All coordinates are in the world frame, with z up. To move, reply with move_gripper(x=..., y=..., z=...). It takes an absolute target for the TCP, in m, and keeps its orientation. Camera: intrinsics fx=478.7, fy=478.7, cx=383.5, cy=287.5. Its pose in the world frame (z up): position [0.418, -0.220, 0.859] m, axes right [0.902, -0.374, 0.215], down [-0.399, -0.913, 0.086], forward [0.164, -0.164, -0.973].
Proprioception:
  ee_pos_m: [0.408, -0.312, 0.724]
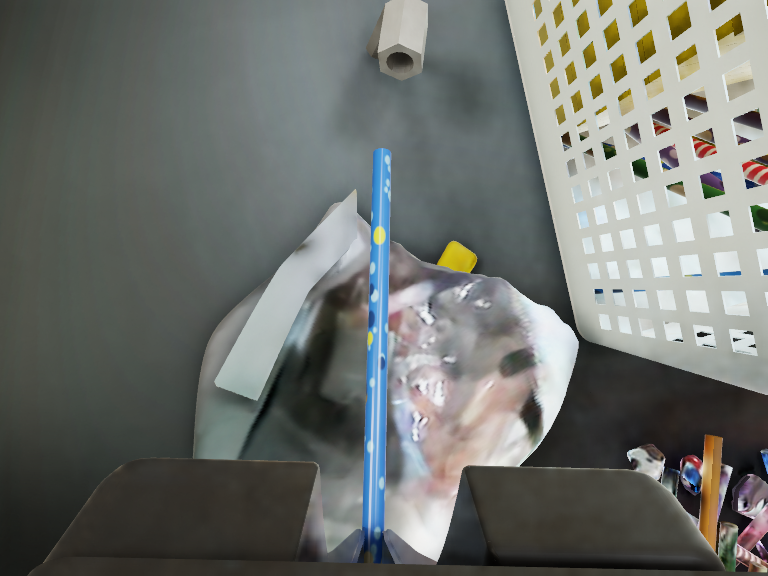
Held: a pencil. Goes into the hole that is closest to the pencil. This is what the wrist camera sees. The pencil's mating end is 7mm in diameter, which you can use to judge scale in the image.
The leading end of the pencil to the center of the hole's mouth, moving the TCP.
move_gripper(x=0.429, y=-0.282, z=0.720)
